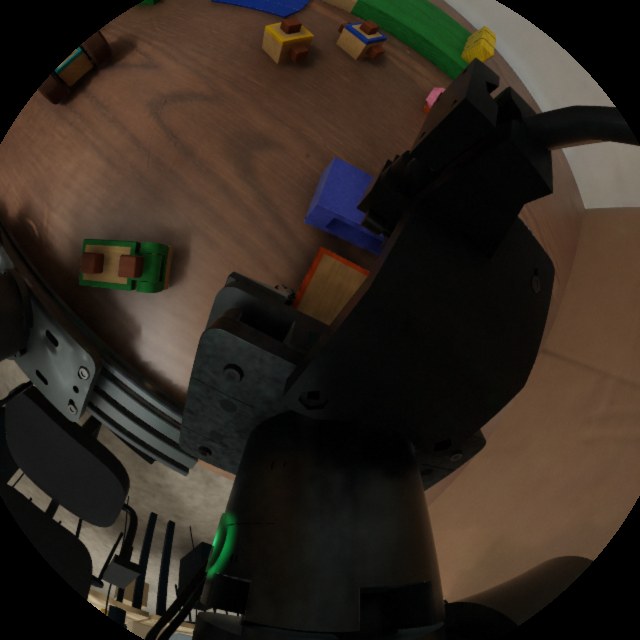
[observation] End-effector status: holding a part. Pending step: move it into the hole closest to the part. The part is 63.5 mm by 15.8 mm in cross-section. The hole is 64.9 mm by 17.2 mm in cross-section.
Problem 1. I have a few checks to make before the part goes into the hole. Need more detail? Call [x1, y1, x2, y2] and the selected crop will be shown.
[300, 170, 480, 350]
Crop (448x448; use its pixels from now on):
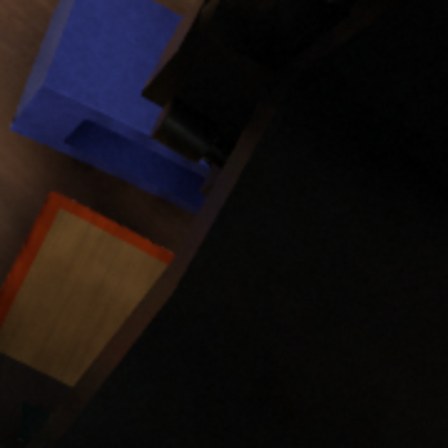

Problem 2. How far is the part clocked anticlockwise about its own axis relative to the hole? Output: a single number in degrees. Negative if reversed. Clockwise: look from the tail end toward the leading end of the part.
10

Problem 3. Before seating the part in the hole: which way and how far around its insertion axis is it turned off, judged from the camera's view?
counterclockwise 10°

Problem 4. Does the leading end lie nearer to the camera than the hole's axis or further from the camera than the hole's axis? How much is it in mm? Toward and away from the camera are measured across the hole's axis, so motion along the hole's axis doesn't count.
further, 2.2 mm

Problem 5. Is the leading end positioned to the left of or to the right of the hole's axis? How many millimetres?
left, 1.7 mm

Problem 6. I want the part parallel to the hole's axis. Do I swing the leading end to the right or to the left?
left
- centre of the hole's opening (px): (174, 179)
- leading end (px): (150, 250)
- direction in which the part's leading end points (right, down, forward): [0.42, -0.90, 0.11]
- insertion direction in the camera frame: [0.28, -0.95, 0.13]
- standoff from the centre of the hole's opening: 22.5 mm
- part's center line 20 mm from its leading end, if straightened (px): (132, 318)
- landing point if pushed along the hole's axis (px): (167, 180)
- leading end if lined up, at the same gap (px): (156, 249)
